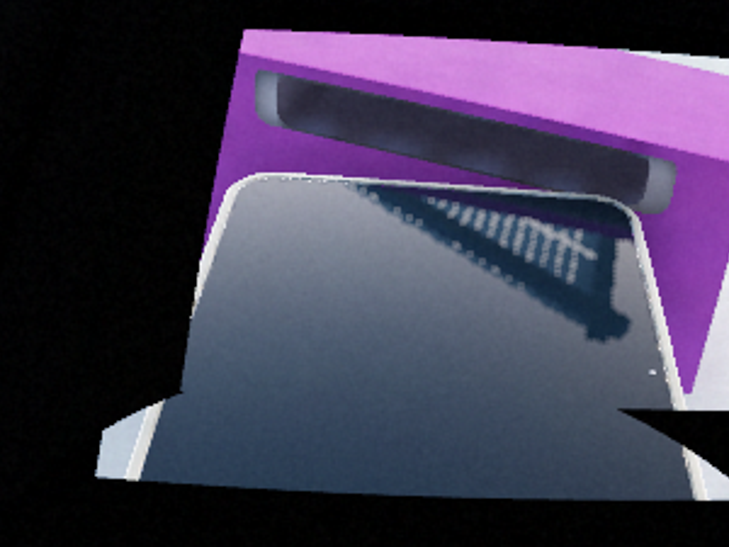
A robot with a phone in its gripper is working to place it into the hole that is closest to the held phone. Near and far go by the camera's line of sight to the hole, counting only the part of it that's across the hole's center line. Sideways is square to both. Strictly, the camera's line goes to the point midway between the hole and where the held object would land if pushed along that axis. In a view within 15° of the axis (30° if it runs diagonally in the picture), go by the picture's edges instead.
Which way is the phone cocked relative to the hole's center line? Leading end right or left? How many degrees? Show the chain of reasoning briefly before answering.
Leading end at [433, 202]
50 mm back along its center line: [424, 366]
If it were straight, that would be at [332, 347]
The difference has a component of 85.3 px right
At about 6.36 px/mm, that's 85.3 / 6.36 = 13.4 mm
Its tail end leans asin(13.4 / 50) = 16° that way, so its leading end points left
Final answer: 16 degrees left
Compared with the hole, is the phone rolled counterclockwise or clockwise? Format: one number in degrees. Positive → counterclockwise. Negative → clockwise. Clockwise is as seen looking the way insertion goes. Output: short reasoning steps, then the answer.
Across its leading end, its midline runs from [254, 190] to [611, 214]
Matched to the hole, that would run from [254, 187] to [610, 217]
So it's rolled about 1° counterclockwise
Final answer: 1
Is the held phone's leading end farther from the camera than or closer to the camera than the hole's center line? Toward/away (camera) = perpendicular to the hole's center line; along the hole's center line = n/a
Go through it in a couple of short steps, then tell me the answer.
Leading end at [433, 202], hole at [453, 139]
Gap along the axis ≈ 12.8 mm
Pushed straight in, it lands at [453, 174]
Its miss has a component of 28.1 px farther from the camera
Scale that way ≈ 4.19 px/mm
Offset = 28.1 / 4.19 = 6.7 mm
Final answer: Farther
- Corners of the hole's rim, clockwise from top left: [277, 76], [652, 160], [641, 209], [276, 123]
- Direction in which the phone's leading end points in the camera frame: [-0.03, -0.54, 0.84]
